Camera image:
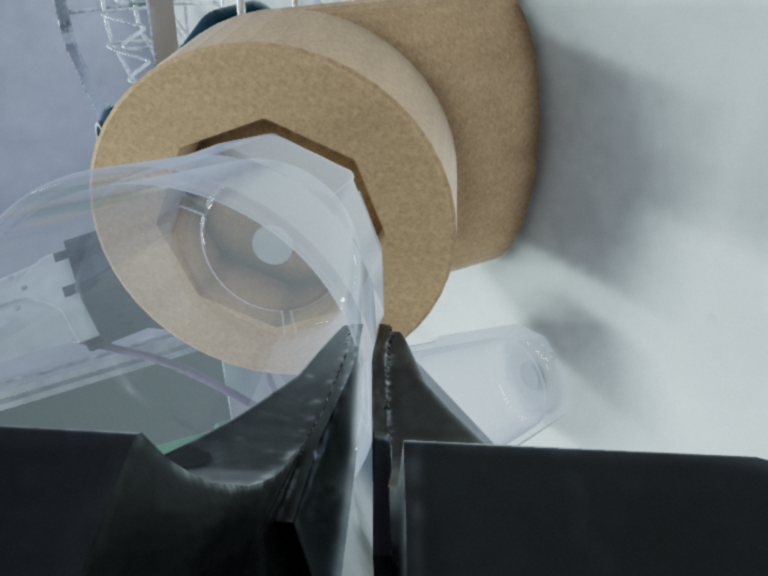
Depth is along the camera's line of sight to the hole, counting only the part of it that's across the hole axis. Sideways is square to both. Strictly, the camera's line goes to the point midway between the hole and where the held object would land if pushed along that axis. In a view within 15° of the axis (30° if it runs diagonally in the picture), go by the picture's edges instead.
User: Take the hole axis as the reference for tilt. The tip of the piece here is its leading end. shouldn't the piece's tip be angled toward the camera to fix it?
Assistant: yes
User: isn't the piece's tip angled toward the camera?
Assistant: no
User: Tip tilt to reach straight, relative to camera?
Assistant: 9° toward the camera.
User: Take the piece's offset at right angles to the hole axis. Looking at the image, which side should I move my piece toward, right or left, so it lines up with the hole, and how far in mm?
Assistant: Left, 2.4 mm
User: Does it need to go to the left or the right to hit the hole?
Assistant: left
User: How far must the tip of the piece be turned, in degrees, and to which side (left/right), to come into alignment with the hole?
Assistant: 6 degrees, left
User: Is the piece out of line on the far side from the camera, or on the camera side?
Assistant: On the camera side, 3.0 mm.
